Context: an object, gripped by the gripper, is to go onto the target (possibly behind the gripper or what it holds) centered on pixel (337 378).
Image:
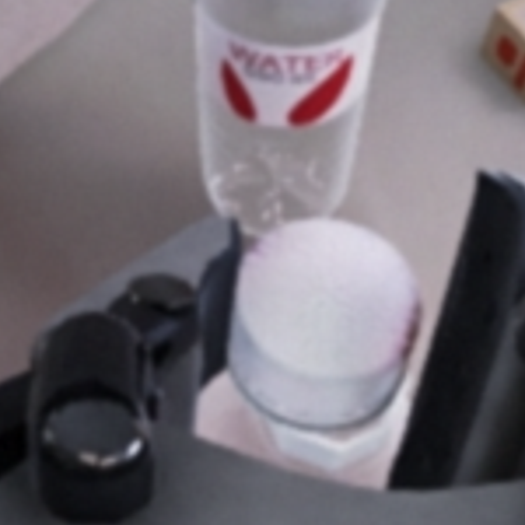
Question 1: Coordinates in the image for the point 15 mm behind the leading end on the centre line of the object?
(328, 307)

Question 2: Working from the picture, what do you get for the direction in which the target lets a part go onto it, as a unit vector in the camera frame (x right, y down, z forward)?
[-0.10, 0.34, 0.94]

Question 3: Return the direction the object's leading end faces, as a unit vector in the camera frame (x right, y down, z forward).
[-0.13, 0.46, 0.88]

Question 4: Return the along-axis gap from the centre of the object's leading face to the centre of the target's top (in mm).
4 mm

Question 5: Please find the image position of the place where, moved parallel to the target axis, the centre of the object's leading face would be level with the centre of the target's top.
(314, 356)

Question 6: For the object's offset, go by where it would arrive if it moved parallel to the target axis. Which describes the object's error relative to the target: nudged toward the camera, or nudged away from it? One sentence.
It's nudged away from the camera.

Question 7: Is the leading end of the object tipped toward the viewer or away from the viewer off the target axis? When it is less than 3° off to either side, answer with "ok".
toward

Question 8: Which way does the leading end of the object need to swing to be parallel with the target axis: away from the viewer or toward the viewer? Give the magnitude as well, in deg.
away, 8°

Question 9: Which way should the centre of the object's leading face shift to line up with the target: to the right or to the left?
right

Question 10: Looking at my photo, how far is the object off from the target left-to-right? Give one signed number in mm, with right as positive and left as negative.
-5 mm

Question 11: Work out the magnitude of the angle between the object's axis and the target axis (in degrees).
8°
